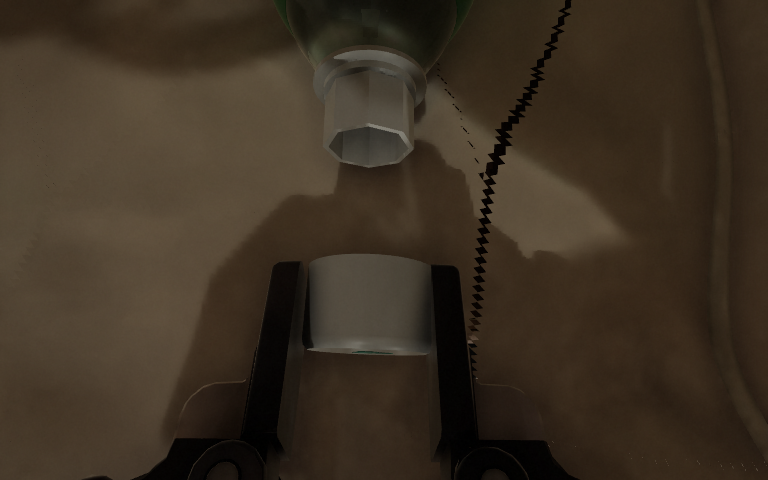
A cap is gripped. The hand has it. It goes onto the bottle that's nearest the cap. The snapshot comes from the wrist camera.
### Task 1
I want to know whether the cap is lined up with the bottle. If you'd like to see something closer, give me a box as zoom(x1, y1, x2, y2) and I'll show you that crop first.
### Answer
zoom(160, 0, 590, 430)
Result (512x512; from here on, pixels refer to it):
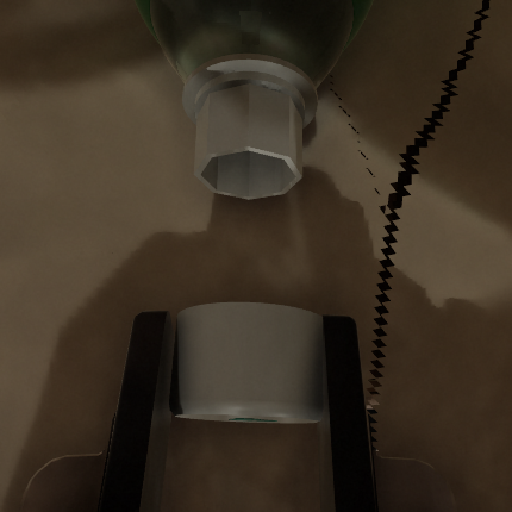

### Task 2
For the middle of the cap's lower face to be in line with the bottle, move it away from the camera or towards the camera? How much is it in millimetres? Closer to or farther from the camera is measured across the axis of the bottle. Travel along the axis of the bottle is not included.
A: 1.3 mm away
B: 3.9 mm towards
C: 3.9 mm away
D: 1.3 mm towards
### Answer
C

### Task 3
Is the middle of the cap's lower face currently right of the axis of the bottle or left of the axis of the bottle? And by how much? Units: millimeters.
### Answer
Right, 1.8 mm

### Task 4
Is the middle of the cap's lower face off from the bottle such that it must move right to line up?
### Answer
No

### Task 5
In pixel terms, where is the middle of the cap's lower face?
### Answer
(252, 322)

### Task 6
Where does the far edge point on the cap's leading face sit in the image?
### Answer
(251, 336)

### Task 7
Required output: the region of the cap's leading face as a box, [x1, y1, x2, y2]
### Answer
[176, 302, 326, 337]

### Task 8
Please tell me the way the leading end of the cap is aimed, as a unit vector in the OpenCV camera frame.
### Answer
[0.04, -0.95, 0.30]

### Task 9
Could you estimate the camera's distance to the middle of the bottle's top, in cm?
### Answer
11.9 cm

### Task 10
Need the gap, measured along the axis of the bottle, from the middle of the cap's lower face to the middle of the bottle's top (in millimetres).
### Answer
34.7 mm

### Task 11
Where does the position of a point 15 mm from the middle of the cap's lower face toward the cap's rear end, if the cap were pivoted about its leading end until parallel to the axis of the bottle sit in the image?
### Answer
(249, 398)
